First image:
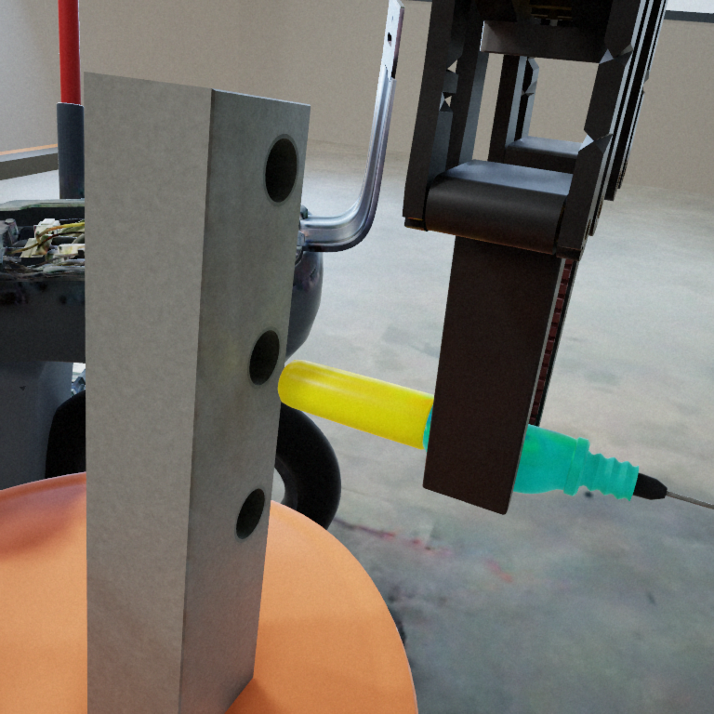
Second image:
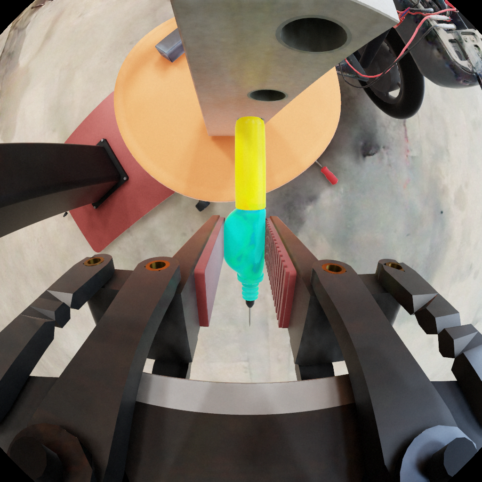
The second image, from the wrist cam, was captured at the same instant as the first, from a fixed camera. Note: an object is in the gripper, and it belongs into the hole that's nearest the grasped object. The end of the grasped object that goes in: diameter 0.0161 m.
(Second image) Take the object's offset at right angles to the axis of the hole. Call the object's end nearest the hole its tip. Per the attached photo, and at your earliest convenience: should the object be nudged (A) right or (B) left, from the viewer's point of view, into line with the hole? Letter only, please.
A
